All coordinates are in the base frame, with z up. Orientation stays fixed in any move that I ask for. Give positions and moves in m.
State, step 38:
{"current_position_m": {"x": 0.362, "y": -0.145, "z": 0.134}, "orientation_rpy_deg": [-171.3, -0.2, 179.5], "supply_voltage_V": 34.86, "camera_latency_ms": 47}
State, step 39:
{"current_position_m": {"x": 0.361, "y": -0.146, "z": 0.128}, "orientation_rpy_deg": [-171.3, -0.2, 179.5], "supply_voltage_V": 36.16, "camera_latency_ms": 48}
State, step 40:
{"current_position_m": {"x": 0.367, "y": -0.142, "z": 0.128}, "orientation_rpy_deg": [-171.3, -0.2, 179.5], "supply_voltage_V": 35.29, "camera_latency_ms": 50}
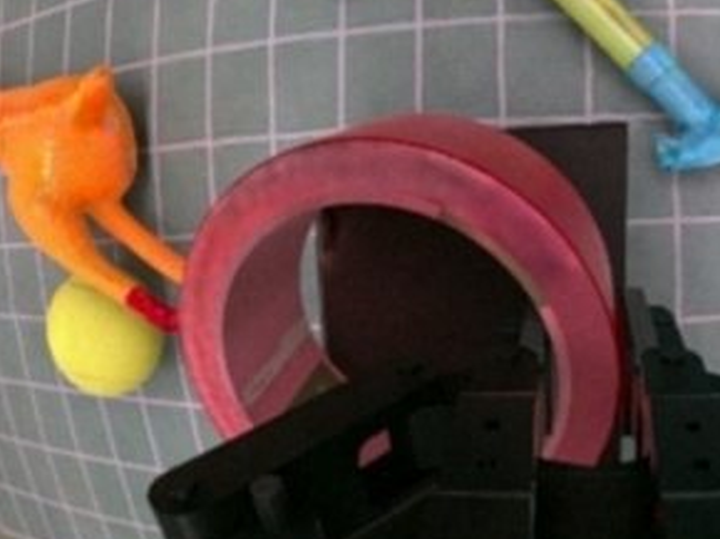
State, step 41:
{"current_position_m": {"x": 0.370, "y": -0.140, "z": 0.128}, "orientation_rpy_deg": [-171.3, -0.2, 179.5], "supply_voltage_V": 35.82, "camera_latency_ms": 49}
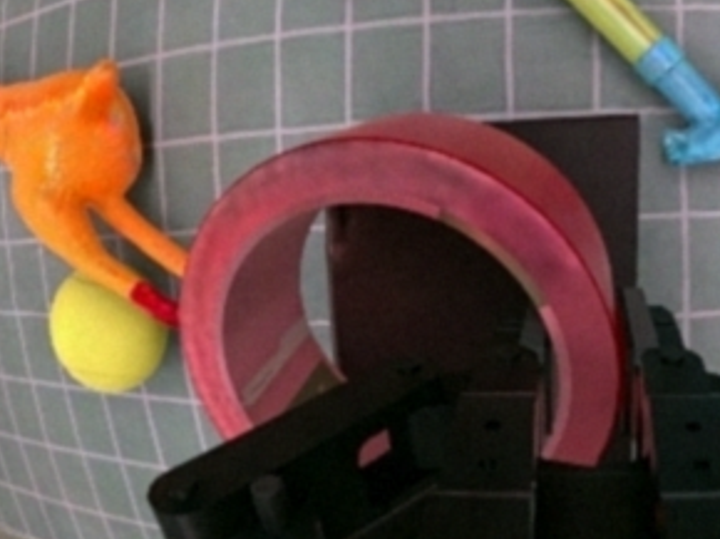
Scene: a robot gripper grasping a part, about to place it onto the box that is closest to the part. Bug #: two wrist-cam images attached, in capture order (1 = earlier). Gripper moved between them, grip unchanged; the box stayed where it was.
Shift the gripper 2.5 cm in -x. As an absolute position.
{"x": 0.345, "y": -0.140, "z": 0.128}
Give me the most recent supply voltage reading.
35.82 V
